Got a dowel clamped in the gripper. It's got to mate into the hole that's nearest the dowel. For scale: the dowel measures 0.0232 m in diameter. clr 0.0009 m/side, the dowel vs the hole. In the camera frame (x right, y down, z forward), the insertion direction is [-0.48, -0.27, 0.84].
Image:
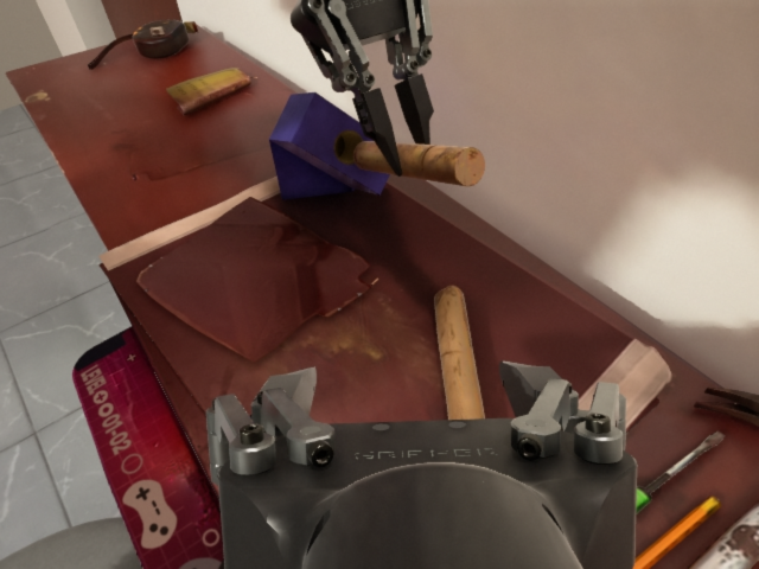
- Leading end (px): [365, 155]
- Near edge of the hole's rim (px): [335, 145]
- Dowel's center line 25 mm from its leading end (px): [379, 157]
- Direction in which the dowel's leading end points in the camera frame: [-0.47, -0.26, 0.84]
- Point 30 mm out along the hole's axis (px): [365, 149]
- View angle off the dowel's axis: 27°
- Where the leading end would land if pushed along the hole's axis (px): [356, 154]
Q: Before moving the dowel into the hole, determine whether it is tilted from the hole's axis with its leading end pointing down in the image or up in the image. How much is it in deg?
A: 1° down
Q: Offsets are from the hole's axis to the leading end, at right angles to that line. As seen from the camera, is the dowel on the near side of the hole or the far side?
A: far
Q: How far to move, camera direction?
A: 7.7 mm toward the camera.
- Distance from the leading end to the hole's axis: 9.1 mm
